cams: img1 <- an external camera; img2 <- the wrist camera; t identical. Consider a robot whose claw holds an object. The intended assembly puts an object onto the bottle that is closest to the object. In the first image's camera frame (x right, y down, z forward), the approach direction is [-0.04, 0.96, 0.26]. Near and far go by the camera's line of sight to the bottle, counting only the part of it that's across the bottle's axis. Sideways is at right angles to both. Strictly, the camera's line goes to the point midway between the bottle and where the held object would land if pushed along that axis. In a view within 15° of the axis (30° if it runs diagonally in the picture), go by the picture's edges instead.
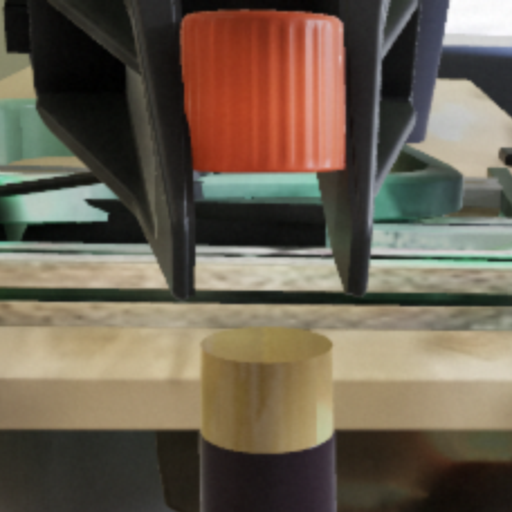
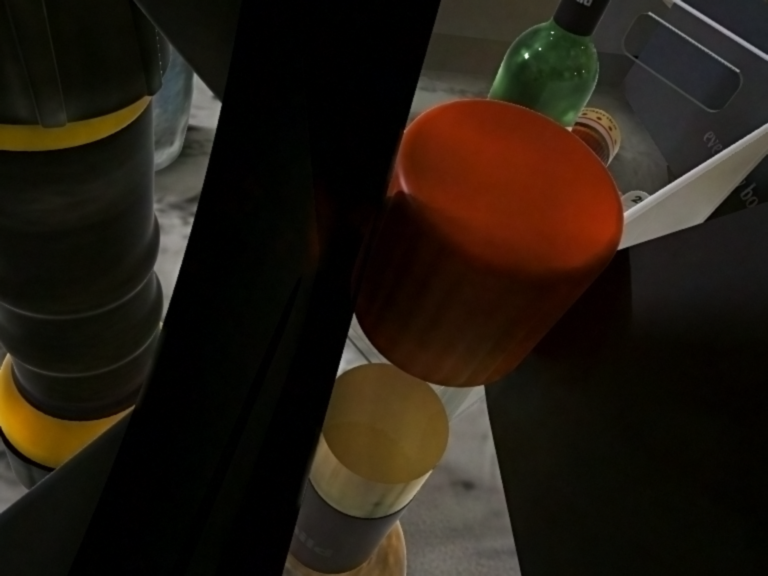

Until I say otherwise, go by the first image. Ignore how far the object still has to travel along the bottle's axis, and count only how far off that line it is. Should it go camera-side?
No.
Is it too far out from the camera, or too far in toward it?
Too far in toward the camera, 2.4 mm.
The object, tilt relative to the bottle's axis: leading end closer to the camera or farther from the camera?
closer
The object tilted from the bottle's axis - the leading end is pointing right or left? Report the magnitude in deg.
1° right
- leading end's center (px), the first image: [266, 168]
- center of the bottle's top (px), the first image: [266, 343]
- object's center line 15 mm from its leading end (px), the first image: [263, 65]
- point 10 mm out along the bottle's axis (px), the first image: [266, 281]
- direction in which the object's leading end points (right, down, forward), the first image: [0.00, 0.98, 0.18]
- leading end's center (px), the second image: [444, 299]
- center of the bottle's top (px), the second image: [385, 419]
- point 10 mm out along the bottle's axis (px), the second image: [402, 387]
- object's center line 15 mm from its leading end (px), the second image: [489, 222]
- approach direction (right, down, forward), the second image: [-0.24, 0.62, 0.75]
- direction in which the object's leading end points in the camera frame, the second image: [-0.23, 0.54, 0.81]
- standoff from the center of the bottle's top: 27.7 mm
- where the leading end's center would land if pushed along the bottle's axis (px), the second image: [389, 406]
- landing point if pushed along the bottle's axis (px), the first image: [266, 347]
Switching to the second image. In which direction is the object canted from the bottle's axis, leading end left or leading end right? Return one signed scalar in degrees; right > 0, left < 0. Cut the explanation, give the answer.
-2
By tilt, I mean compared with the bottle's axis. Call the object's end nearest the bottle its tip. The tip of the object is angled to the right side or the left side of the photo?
It is angled to the left side.
